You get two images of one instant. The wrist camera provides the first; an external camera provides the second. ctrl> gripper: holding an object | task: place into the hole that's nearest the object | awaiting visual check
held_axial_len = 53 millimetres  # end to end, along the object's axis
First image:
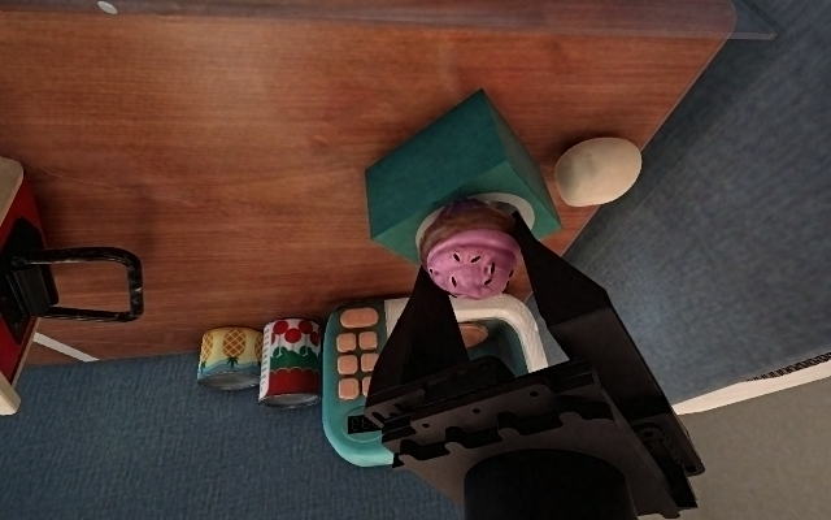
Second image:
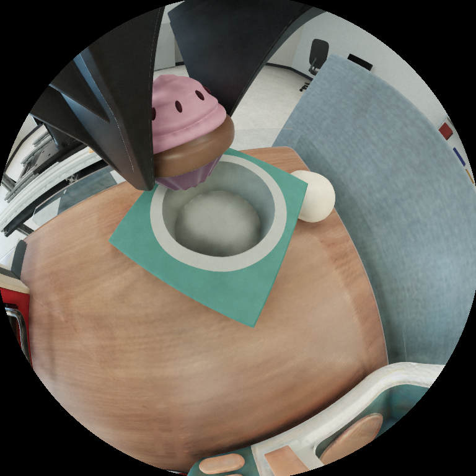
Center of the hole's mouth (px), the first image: [474, 232]
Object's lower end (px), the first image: [463, 215]
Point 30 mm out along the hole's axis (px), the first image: [486, 276]
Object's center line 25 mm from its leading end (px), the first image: [471, 250]
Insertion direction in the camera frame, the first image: [-0.13, -0.85, 0.51]
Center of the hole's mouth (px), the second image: [218, 200]
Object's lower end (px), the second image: [186, 173]
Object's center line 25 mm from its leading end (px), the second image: [175, 133]
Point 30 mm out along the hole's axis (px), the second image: [221, 154]
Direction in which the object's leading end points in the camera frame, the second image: [0.00, 0.45, 0.89]
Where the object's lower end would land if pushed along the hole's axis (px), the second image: [187, 176]
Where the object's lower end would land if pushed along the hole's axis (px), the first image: [462, 211]
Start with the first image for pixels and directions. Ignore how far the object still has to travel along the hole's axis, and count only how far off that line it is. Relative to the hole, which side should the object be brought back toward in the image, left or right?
Right
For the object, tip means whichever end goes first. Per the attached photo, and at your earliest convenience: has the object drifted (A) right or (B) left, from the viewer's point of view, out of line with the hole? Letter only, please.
B
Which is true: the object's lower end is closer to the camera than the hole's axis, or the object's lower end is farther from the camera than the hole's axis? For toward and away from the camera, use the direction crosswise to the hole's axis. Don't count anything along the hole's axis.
Closer
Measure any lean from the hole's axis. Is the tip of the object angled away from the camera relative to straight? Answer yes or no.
yes
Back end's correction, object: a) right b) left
a
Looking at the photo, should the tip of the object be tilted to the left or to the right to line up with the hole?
To the left.
